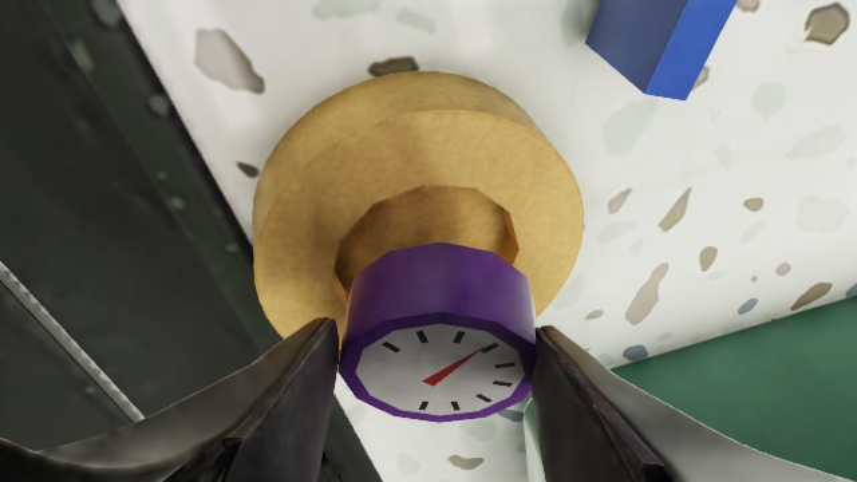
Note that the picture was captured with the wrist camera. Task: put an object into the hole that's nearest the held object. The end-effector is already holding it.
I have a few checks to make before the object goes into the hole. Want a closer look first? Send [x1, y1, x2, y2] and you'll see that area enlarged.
[240, 30, 640, 430]
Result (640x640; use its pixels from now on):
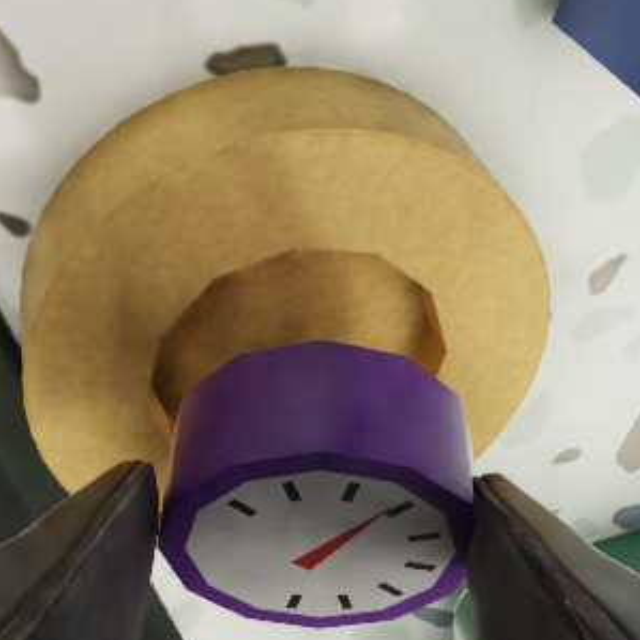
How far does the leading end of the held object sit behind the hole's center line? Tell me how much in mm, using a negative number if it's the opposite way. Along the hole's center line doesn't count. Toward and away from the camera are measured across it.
0
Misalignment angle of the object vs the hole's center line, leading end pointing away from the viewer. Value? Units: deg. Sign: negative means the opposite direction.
-4
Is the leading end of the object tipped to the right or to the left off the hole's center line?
right
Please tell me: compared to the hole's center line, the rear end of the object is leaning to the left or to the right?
left
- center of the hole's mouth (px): (300, 376)
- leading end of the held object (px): (320, 441)
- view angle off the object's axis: 52°
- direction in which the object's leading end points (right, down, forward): [0.02, -0.72, 0.69]
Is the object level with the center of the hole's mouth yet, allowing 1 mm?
no
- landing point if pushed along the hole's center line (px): (296, 375)
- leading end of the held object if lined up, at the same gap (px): (324, 442)
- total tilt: 17°
